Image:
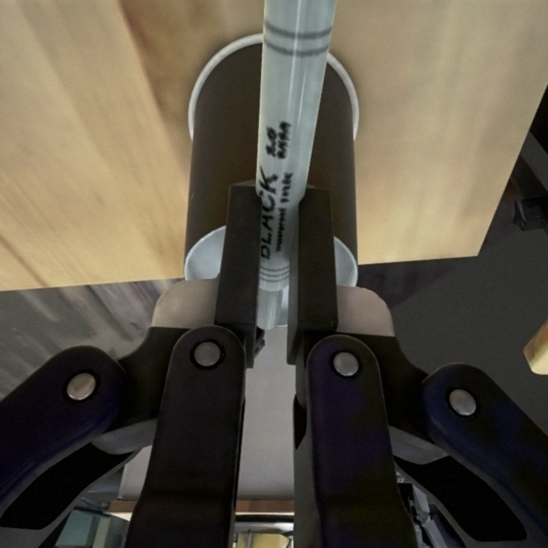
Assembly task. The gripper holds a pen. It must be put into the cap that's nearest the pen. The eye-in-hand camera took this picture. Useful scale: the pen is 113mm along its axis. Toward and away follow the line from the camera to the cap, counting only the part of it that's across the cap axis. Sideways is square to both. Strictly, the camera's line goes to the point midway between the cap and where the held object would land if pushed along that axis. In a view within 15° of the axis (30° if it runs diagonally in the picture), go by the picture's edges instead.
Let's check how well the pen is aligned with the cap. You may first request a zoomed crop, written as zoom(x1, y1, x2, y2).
zoom(200, 250, 340, 390)
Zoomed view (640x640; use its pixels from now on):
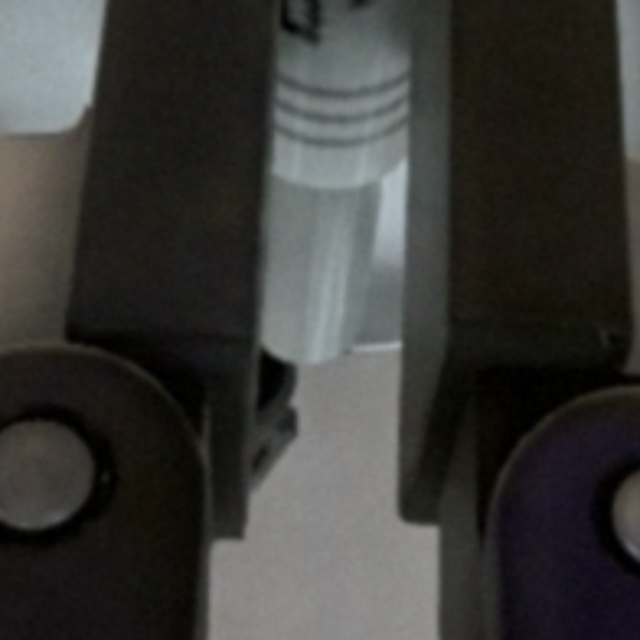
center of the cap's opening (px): (227, 360)
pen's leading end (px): (305, 313)
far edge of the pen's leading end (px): (331, 271)
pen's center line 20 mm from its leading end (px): (320, 170)
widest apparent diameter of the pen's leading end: 114 px
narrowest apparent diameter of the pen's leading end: 99 px
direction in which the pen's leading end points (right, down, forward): [-0.07, 0.59, 0.80]
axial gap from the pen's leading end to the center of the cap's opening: 11.2 mm
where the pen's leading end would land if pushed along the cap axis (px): (256, 383)
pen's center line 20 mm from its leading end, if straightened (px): (408, 167)

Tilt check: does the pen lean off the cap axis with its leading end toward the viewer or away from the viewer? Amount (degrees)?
12° away

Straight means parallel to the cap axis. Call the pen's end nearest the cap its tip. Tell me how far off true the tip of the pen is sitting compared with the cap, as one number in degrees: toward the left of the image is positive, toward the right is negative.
-14°

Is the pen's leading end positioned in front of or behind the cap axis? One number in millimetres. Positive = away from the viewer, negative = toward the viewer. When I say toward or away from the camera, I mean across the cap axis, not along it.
-0.3

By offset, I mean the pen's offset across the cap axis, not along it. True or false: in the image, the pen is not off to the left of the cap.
True

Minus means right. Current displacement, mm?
-3.1 mm
